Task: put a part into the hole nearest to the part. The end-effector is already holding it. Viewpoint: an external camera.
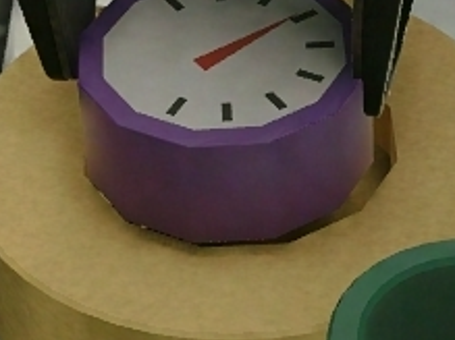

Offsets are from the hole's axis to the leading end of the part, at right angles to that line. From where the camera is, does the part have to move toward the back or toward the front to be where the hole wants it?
back

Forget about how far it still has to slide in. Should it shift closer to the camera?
No

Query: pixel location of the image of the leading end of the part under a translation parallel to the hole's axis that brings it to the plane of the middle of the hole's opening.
[229, 160]

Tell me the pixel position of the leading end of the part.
[229, 146]

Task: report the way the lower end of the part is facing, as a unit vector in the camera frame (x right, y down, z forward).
[0.05, 0.78, 0.62]

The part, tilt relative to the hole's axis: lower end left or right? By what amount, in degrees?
Right, 1°

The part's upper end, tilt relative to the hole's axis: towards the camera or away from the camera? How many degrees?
0°

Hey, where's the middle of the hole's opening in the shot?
[239, 140]

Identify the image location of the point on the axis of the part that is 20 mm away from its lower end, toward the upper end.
[223, 50]
